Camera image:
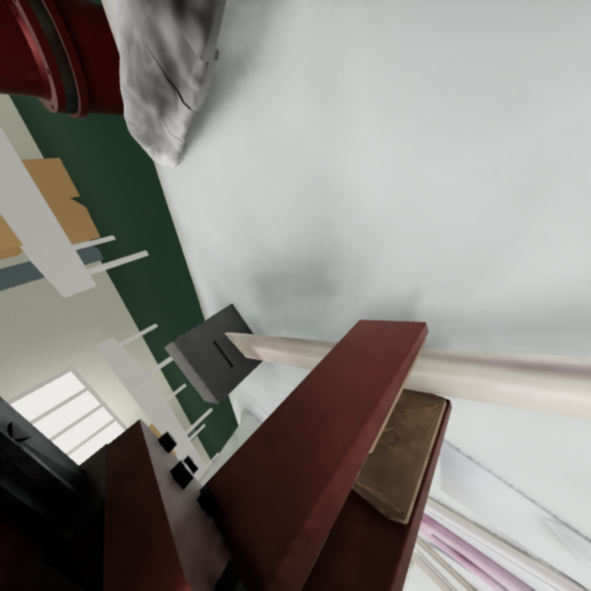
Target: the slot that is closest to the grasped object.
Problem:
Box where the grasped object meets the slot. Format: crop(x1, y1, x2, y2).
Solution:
crop(190, 230, 350, 390)
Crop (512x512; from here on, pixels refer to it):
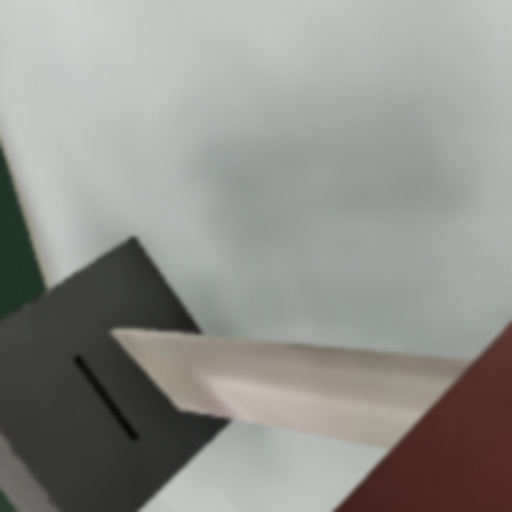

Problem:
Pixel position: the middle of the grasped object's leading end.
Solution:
(146,369)

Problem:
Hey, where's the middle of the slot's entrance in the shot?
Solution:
(107,399)

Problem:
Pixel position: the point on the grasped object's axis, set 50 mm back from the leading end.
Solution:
(291,387)

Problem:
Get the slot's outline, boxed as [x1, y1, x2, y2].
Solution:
[72, 354, 140, 444]

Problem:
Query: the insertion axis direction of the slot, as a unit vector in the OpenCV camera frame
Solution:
[-0.60, 0.30, 0.74]

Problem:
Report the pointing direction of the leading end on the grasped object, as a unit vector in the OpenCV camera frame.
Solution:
[-0.70, 0.10, 0.71]

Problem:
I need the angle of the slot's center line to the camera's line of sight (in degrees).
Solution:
20.6°

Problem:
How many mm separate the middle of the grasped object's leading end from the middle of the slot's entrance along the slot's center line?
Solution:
18.0 mm

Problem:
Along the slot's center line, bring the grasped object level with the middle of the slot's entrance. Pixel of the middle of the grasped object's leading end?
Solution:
(116,379)

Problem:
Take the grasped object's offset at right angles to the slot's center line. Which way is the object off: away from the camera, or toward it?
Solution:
away

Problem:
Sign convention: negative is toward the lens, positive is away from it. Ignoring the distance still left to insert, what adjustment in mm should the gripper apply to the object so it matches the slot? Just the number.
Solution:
-3.4

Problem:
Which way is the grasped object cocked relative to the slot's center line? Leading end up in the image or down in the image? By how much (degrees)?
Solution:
Up, 12.6°

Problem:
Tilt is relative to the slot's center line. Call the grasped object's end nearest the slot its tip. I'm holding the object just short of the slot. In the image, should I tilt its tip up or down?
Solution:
Down

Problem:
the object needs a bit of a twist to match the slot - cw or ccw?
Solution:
cw

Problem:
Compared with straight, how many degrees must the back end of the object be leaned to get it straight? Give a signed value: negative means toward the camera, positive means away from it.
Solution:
-4.0°
